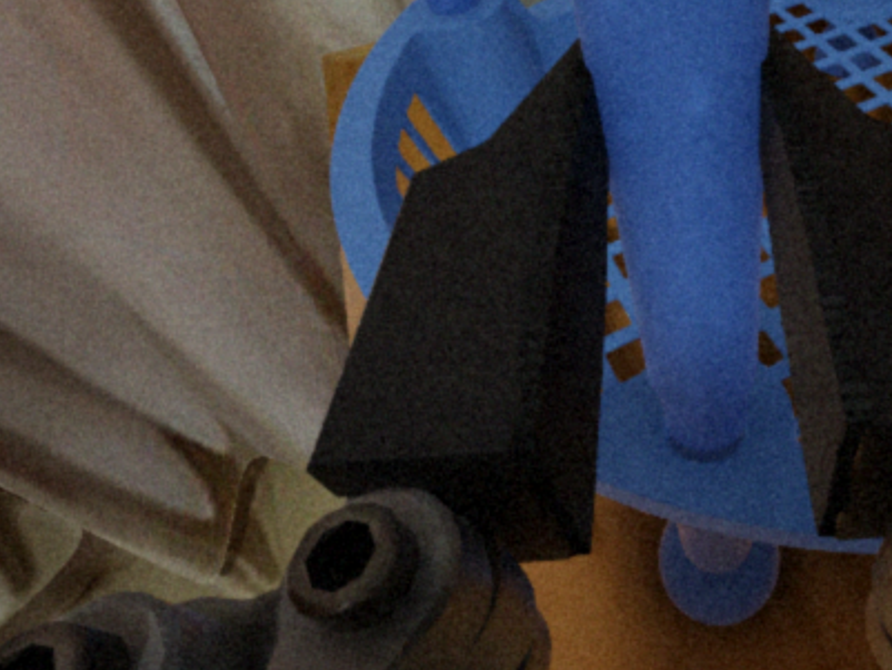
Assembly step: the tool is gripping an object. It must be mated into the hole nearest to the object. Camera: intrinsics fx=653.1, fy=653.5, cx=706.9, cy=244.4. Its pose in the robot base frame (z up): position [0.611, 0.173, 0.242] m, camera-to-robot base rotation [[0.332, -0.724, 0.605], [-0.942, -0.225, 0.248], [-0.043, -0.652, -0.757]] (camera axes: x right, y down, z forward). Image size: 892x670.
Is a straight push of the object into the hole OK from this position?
Yes. It's lined up and straight, so slide it straight in.
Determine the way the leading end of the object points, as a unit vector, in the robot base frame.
[-0.02, 0.00, -1.00]
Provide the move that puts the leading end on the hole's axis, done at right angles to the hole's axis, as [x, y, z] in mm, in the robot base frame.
[-0.3, 0.2, 0.0]
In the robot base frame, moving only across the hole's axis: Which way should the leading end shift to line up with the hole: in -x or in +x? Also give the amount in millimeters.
-x, 0.3 mm
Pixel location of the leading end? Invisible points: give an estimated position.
(706, 413)
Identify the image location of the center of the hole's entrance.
(705, 421)
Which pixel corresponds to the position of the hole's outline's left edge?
(662, 425)
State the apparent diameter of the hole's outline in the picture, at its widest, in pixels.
86 px
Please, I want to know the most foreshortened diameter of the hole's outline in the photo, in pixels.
80 px
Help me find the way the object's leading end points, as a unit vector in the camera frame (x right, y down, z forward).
[0.04, 0.67, 0.74]
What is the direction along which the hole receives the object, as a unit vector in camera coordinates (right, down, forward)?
[0.04, 0.65, 0.76]
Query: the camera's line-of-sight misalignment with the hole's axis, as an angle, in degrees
26°
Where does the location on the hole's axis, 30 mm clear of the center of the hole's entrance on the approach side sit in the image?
(697, 347)
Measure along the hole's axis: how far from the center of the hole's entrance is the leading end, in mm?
3.1 mm
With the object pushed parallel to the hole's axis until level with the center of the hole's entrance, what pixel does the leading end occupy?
(706, 420)
